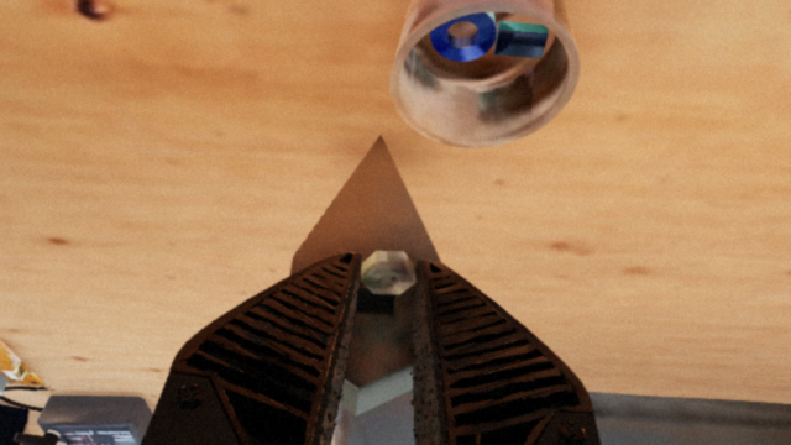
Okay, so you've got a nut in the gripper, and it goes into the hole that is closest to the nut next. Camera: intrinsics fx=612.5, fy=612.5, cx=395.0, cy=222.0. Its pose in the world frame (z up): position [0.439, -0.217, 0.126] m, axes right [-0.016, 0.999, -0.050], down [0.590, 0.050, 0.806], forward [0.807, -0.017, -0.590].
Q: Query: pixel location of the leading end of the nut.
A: (386, 285)
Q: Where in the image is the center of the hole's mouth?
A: (366, 300)
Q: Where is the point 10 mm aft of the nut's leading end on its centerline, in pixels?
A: (390, 262)
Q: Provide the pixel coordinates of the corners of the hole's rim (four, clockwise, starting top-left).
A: (338, 286), (396, 291), (395, 315), (335, 310)
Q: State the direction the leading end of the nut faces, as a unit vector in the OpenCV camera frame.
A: [-0.10, 0.61, 0.78]
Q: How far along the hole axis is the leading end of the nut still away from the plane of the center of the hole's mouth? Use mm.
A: 5.6 mm
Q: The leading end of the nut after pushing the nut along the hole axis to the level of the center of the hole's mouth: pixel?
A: (384, 296)
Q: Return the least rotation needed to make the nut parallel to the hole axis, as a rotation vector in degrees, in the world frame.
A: [0, 2, 1]
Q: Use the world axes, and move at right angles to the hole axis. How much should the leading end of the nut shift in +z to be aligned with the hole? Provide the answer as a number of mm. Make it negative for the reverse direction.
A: 1.6
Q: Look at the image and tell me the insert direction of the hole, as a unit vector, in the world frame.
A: [1.00, -0.07, 0.00]
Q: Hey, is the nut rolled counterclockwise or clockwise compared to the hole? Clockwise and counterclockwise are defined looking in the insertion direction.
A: Counterclockwise
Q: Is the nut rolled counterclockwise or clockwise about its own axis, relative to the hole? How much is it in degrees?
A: 5 deg counterclockwise
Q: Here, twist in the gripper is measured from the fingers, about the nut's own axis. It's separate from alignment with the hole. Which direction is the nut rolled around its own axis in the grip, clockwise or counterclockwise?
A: Counterclockwise
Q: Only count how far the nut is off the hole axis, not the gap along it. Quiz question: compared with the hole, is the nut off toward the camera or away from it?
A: Away from it
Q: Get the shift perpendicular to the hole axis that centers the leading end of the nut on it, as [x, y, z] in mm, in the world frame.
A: [-0.3, -4.5, 1.6]
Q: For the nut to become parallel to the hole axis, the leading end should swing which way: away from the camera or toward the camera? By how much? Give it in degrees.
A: 2 deg away
